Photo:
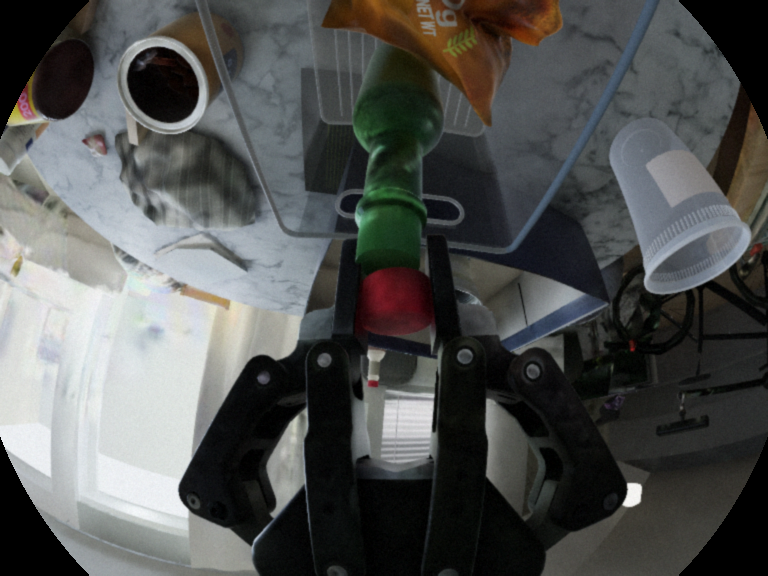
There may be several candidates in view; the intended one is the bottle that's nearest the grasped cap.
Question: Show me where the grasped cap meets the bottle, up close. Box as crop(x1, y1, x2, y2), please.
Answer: crop(340, 220, 460, 340)
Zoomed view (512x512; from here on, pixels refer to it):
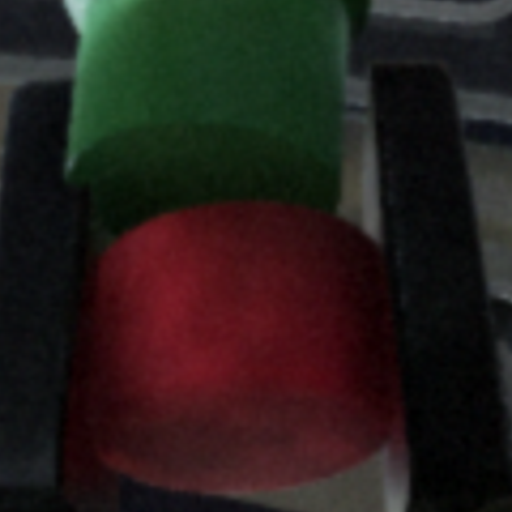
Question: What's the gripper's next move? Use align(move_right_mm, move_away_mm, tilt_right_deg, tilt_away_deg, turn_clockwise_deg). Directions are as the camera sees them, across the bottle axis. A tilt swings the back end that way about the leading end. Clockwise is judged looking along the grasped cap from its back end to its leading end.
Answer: align(-3.4, -7.8, -5, 6, 0)
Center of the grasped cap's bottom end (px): (239, 283)
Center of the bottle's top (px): (202, 196)
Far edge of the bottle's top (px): (200, 258)
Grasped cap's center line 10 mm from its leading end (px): (244, 395)
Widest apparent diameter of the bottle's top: 277 px
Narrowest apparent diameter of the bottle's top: 136 px
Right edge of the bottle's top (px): (341, 206)
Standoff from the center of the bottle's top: 3.4 mm
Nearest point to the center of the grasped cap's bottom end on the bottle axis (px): (199, 236)
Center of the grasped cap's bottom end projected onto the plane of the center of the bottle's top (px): (241, 245)
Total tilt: 7°
